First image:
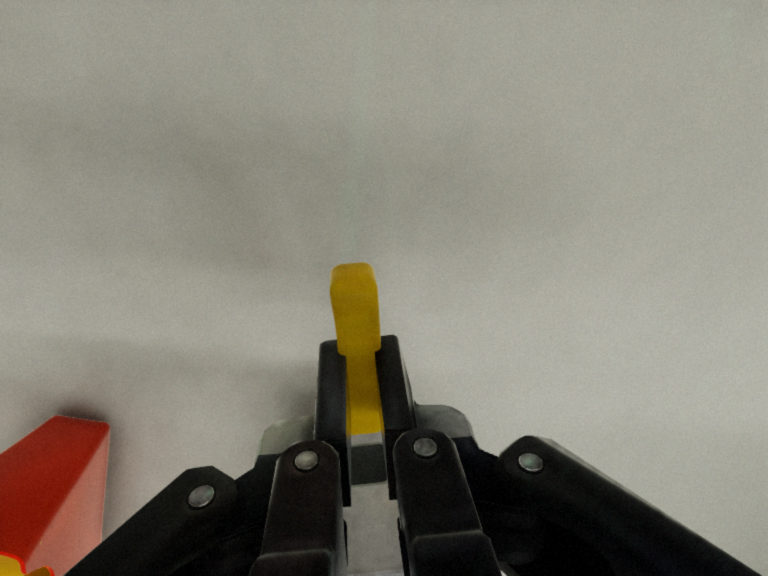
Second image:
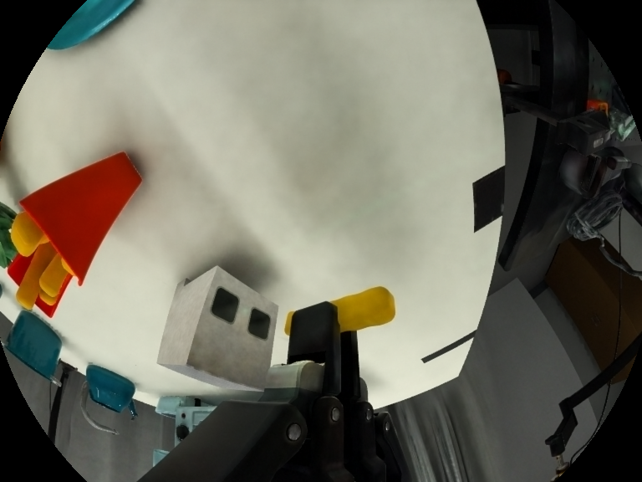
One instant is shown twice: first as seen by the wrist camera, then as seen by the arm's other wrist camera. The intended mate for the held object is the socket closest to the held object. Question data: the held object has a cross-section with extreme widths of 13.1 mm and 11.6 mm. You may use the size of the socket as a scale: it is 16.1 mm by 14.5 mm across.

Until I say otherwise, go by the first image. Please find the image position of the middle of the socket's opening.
[366, 463]
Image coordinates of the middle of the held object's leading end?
[364, 422]
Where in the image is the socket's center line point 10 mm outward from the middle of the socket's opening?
[365, 442]
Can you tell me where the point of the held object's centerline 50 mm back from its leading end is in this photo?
[351, 279]
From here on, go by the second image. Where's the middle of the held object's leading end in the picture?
[290, 326]
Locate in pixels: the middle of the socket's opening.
[259, 324]
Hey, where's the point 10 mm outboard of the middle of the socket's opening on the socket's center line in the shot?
[271, 320]
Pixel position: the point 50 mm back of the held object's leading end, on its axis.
[386, 303]
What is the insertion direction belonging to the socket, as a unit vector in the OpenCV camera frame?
[-0.81, 0.39, 0.44]
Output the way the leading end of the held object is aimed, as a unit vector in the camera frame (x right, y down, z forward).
[-0.80, 0.36, 0.48]
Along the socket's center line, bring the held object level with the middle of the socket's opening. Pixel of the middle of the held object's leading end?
[258, 333]
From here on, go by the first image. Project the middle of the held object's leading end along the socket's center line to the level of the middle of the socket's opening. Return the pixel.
[368, 478]
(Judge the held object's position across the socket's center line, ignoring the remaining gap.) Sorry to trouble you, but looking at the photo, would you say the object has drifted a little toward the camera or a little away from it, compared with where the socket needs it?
toward
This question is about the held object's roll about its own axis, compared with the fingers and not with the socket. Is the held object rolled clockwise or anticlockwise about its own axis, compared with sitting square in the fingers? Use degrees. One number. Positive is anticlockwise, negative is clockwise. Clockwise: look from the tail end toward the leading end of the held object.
-2
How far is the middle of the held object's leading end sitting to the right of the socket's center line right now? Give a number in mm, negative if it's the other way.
+0.2
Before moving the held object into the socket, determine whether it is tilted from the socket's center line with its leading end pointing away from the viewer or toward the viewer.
Away
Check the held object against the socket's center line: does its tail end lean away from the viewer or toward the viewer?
Toward
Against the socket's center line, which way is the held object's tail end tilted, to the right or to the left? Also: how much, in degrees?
Left, 1°
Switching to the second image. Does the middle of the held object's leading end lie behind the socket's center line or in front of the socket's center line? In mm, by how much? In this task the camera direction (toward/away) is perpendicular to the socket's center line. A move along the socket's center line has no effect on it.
In front, 3.2 mm
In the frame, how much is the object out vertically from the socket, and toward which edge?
5.3 mm, toward the bottom edge
